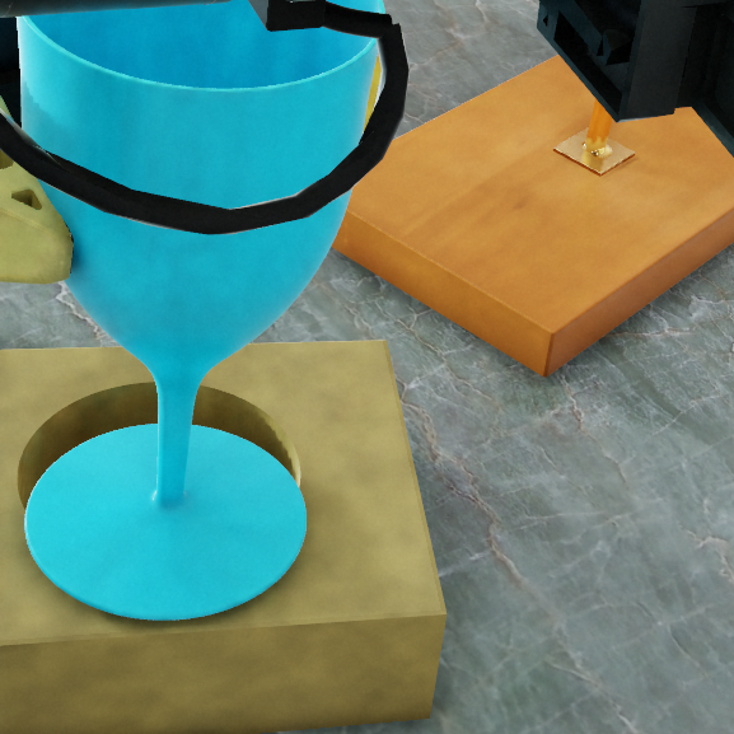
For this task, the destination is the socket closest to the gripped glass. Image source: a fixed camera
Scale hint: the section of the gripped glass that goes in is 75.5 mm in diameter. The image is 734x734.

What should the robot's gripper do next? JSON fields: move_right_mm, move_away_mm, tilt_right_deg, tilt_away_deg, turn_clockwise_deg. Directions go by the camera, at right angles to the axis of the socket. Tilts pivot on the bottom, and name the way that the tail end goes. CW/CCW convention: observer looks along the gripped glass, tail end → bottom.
{"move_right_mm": -2.5, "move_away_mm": 21.1, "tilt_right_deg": -1, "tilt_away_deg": 0, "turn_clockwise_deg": 0}

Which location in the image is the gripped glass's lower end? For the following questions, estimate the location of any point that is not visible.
(168, 518)

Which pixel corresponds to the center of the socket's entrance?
(161, 471)

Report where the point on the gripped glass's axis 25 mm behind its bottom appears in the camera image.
(172, 451)

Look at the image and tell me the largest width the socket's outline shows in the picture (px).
283

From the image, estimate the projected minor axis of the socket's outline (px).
189

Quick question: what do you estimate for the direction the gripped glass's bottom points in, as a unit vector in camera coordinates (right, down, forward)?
[-0.18, 0.82, 0.54]

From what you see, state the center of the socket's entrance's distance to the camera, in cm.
56.2 cm

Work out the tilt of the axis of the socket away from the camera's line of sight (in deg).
47

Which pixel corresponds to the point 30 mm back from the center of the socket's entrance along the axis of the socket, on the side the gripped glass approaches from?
(165, 391)

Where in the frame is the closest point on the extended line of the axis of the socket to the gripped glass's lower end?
(161, 466)

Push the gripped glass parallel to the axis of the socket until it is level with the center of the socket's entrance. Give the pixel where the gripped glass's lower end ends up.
(168, 523)
